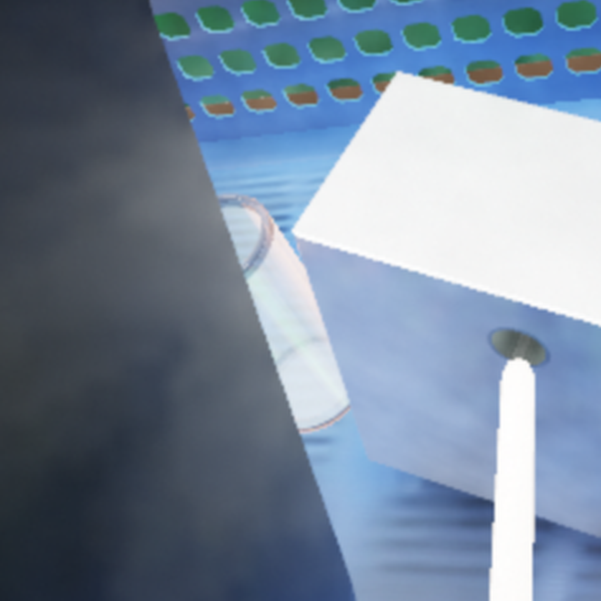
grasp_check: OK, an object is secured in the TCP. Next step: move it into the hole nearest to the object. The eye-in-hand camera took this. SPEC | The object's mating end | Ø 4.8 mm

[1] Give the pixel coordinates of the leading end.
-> [518, 365]
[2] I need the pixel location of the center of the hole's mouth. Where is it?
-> [518, 347]
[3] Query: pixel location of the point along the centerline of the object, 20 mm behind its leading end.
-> [514, 495]
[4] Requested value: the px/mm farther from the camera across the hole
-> 3.6
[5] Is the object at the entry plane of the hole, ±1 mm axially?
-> yes
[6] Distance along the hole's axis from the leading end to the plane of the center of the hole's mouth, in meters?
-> 0.0007 m
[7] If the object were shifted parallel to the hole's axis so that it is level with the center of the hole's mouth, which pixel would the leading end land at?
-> [519, 361]
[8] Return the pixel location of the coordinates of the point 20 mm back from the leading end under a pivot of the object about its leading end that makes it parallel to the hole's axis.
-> [468, 488]
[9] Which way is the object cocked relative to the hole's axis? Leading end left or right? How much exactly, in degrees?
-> 17° left
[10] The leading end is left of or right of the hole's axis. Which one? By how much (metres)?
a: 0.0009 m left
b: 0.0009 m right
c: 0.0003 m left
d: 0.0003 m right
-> b
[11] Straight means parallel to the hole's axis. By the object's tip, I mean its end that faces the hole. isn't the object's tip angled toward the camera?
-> no
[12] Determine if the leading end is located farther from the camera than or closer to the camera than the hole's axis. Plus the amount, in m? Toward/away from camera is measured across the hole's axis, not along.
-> 0.0035 m farther
